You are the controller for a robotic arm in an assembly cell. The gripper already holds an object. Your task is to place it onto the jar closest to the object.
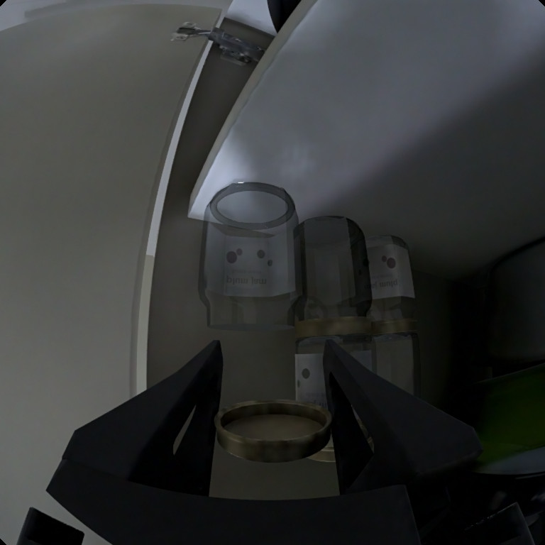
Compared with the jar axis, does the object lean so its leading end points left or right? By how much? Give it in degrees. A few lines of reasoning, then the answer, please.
Leading end at (273, 415)
10 mm back along its center line: (273, 437)
If it were straight, that would be at (273, 438)
The difference has a component of 0.1 px right
At about 2.43 px/mm, that's 0.1 / 2.43 = 0.0 mm
Its rear end leans asin(0.0 / 10) = 0° that way
Final answer: 0°
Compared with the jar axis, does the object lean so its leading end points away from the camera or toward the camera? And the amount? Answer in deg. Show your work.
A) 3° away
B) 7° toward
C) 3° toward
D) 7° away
If it were straight, the object would be seen about 104° from end-on
It's seen about 111° from end-on
Its rear end leans 111 - 104 = 7° away from the camera, so its leading end points toward the camera
Final answer: B
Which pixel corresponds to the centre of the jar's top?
(250, 328)
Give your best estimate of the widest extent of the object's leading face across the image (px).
119
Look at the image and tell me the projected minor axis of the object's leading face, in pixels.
42
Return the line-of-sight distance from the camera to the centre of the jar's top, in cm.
12.4 cm
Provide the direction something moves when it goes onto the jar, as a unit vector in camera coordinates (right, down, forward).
[-0.01, -0.96, 0.29]
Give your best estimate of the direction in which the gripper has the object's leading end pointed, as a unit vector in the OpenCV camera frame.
[-0.01, -0.98, 0.18]
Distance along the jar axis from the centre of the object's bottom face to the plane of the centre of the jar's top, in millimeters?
38.2 mm
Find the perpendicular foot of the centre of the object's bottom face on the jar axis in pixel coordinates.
(251, 408)
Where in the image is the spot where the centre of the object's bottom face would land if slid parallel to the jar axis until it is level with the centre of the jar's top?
(272, 325)
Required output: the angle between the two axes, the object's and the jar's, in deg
7
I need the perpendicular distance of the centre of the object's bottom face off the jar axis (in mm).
18.2
